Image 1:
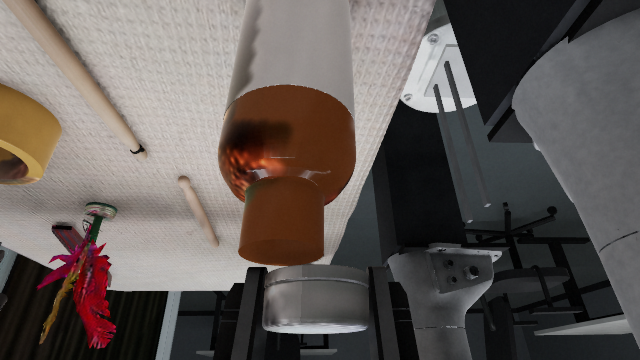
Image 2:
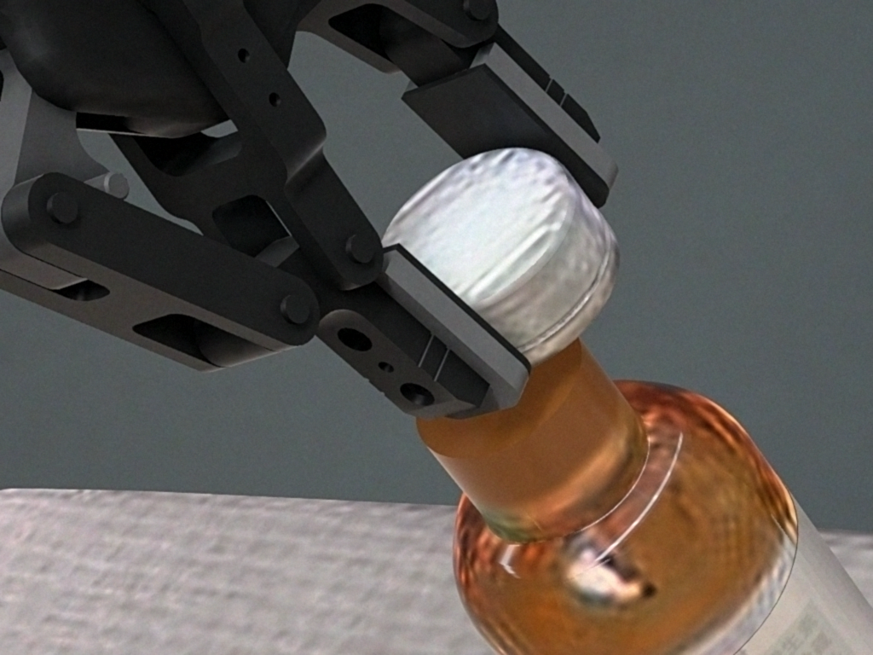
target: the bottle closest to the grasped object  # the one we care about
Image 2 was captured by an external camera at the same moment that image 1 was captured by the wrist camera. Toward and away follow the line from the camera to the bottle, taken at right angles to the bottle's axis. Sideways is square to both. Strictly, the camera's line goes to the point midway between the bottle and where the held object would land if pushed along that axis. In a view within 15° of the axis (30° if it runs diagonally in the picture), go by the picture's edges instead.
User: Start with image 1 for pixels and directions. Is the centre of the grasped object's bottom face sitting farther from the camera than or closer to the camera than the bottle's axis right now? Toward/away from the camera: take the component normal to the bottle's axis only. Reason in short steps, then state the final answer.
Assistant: Image 1: leading end at x=317, y=277, bottle at x=281, y=254
Image 2: leading end at x=519, y=293, bottle at x=498, y=384
Let g be the gap along the axis, d the offset away from image 1's camera, and s the offset to the right in image 1
s ≈ 14.3 mm
In image 1 it looks 8.8 mm out along the axis: 0.95 g + 0.3 d - 0.02 s = 8.8
In image 2 it looks 10.9 mm out along the axis: 0.79 g - 0.49 d + 0.37 s = 10.9
Solving: g = 8.7 mm, d = 2.6 mm
Answer: Farther
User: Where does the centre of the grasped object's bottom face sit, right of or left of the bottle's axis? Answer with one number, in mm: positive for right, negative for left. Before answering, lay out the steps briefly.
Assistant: Leading end at x=317, y=277, bottle at x=281, y=254
Gap along the axis ≈ 8.7 mm
Pushed straight on, it lands at x=316, y=255
Its miss has a component of 35.3 px right
Scale that way ≈ 2.47 px/mm
Offset = 35.3 / 2.47 = 14.3 mm
Answer: 14.3
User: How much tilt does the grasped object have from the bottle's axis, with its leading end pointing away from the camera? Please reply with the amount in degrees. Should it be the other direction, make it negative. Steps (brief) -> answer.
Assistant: If it were straight, the grasped object would be seen about 76° from end-on
It's seen about 77° from end-on
Its rear end leans 77 - 76 = 1° farther from the camera, so its leading end points closer to the camera
Answer: -1
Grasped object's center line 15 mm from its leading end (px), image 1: x=317, y=317
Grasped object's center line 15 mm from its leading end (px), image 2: x=481, y=239
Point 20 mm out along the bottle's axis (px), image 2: x=445, y=313
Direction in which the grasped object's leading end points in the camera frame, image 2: [0.46, 0.63, 0.62]
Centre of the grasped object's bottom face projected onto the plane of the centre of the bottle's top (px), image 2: x=541, y=324
